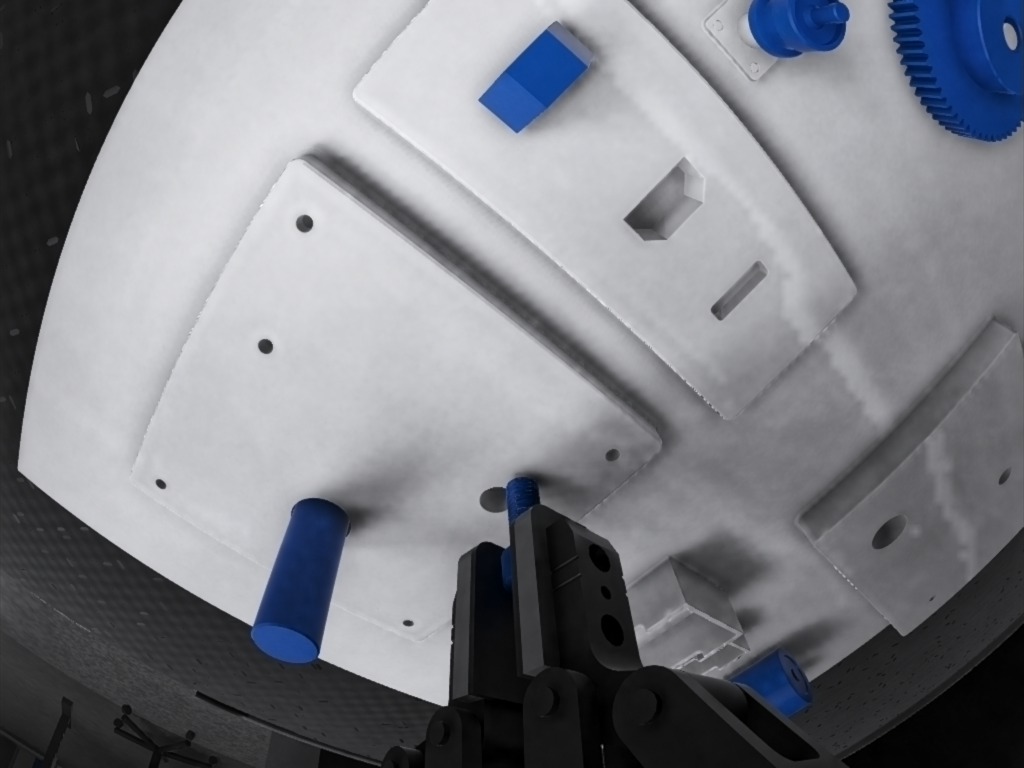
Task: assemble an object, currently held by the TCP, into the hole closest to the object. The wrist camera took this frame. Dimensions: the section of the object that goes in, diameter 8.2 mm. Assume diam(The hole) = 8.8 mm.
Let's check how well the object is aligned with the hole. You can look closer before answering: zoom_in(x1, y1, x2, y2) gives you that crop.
zoom_in(440, 410, 590, 560)
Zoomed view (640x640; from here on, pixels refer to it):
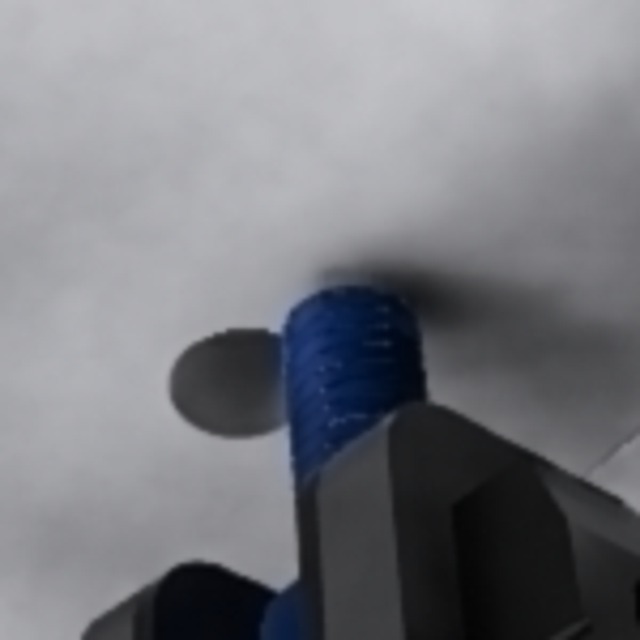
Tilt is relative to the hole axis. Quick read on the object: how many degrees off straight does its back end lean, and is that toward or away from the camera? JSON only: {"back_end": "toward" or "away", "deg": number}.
{"back_end": "away", "deg": 11}
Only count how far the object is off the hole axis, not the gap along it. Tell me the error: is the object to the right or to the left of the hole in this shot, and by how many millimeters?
To the right, 6.7 millimeters
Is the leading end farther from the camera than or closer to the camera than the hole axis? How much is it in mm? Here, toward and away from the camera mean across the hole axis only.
5.3 mm closer
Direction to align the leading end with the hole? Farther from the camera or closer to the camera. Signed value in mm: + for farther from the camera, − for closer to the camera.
5.3
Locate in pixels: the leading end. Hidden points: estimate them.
(349, 325)
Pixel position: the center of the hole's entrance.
(243, 385)
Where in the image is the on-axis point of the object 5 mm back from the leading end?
(356, 392)
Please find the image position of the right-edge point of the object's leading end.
(419, 318)
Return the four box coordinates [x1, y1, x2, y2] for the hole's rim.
[171, 331, 315, 438]
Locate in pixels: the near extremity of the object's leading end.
(346, 280)
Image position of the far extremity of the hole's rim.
(249, 438)
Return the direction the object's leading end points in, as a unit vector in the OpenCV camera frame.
[-0.07, -0.64, 0.77]
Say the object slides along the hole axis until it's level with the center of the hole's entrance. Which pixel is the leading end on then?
(347, 309)
